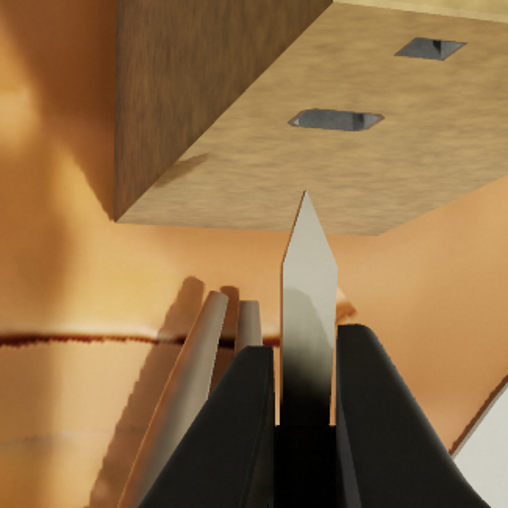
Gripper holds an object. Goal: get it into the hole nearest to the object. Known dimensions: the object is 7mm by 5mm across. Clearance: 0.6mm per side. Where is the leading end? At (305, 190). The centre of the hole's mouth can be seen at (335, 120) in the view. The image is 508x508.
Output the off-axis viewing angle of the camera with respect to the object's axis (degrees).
77

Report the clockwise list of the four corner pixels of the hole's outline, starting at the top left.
(290, 125), (309, 109), (382, 115), (360, 130)

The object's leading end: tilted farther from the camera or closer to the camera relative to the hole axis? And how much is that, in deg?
0°

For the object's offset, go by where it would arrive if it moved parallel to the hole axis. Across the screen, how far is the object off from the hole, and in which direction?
3 mm to the left

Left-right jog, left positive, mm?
-3 mm

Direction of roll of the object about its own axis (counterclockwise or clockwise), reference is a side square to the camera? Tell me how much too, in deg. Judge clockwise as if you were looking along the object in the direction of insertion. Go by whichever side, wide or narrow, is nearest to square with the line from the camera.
21° clockwise

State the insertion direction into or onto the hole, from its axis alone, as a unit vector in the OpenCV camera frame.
[-0.02, -0.98, 0.22]

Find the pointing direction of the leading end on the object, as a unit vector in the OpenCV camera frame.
[0.00, -0.97, 0.22]

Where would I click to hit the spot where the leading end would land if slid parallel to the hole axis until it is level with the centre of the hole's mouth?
(304, 115)

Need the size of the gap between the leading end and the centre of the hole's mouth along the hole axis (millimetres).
8

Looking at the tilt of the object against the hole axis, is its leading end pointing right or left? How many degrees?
1° right

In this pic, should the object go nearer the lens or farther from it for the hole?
Farther

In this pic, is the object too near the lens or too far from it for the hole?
Too near

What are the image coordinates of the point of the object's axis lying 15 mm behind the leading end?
(305, 335)

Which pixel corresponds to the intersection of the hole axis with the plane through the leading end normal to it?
(337, 194)
